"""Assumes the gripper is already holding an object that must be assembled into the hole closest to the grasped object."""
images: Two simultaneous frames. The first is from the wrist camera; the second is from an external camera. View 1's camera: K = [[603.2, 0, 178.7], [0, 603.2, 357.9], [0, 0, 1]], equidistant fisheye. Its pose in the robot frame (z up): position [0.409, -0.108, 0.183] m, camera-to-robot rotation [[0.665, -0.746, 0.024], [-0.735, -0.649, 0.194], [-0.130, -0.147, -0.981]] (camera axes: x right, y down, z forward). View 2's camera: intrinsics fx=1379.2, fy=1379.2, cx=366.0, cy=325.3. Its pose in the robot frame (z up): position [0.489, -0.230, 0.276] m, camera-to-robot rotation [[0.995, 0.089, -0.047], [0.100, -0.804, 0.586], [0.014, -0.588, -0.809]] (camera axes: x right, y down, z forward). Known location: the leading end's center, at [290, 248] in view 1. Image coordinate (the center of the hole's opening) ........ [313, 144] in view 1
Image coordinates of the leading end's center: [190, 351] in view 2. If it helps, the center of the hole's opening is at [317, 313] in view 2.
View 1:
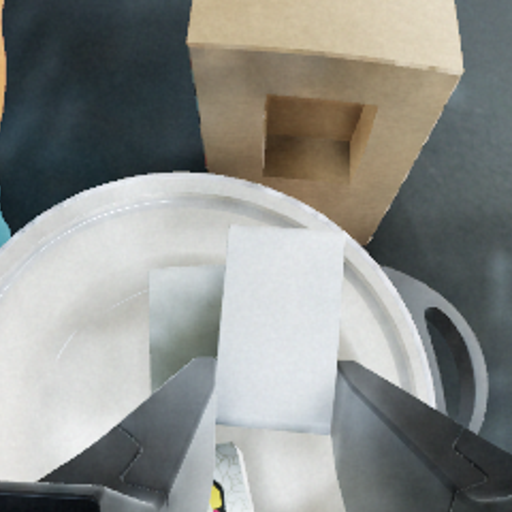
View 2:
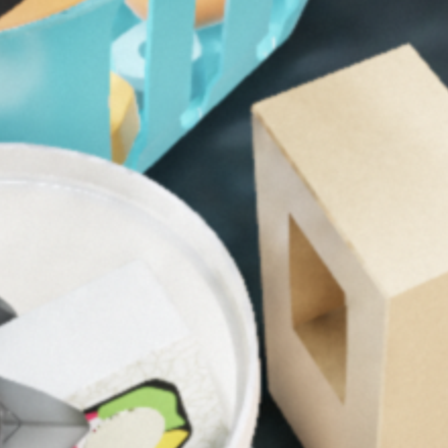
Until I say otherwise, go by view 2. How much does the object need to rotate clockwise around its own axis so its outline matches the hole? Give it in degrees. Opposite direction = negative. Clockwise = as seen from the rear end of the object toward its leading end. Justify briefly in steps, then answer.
Across its leading end, its midline runs from [167, 314] to [215, 390]
Matched to the hole, that would run from [166, 311] to [216, 393]
So it's rolled about 6° counterclockwise
So: 6
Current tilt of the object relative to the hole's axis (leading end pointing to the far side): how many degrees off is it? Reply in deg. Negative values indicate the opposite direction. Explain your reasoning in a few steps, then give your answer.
If it were straight, the object would be seen about 79° from end-on
It's seen about 84° from end-on
Its rear end leans 84 - 79 = 5° to the far side, so its leading end points to the near side
So: -5
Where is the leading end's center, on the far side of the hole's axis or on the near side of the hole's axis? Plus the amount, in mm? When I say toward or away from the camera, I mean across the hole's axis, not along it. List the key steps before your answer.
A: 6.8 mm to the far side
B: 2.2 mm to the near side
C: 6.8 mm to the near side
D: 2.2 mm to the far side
View 2: leading end at [190, 351], hole at [317, 313]
View 1: leading end at [290, 248], hole at [313, 144]
Let g be the gap along the axis, d the offset away from view 2's camera, and s the offset downward in view 2
s ≈ -3.1 mm
In view 2 it looks 24.6 mm out along the axis: 0.96 g + 0.28 d = 24.6
In view 1 it looks -3.8 mm across the axis (right is positive): -0.6 d + 0.8 s = -3.8
Solving: g = 25.0 mm, d = 2.2 mm
So: D
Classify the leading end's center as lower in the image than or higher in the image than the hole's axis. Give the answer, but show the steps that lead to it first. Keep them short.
Leading end at [190, 351], hole at [317, 313]
Gap along the axis ≈ 25.0 mm
Pushed straight in, it lands at [308, 299]
Its miss has a component of 16.2 px toward the top of the picture
Scale that way ≈ 5.2 px/mm
Offset = 16.2 / 5.2 = 3.1 mm
So: higher
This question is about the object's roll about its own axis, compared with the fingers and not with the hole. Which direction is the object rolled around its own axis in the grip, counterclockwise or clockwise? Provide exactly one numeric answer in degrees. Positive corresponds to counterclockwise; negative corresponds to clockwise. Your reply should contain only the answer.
9
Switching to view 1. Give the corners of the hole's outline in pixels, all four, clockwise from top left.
[263, 94], [381, 106], [351, 185], [260, 176]
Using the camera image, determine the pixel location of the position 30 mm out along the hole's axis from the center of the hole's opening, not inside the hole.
[307, 272]
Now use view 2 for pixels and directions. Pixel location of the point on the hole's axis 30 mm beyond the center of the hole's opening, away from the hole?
[175, 376]
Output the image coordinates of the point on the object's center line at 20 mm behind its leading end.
[94, 401]
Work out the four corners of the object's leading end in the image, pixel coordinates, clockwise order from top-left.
[144, 254], [194, 331], [234, 442], [187, 368]
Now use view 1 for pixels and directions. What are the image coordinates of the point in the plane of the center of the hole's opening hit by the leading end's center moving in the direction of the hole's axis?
[296, 143]
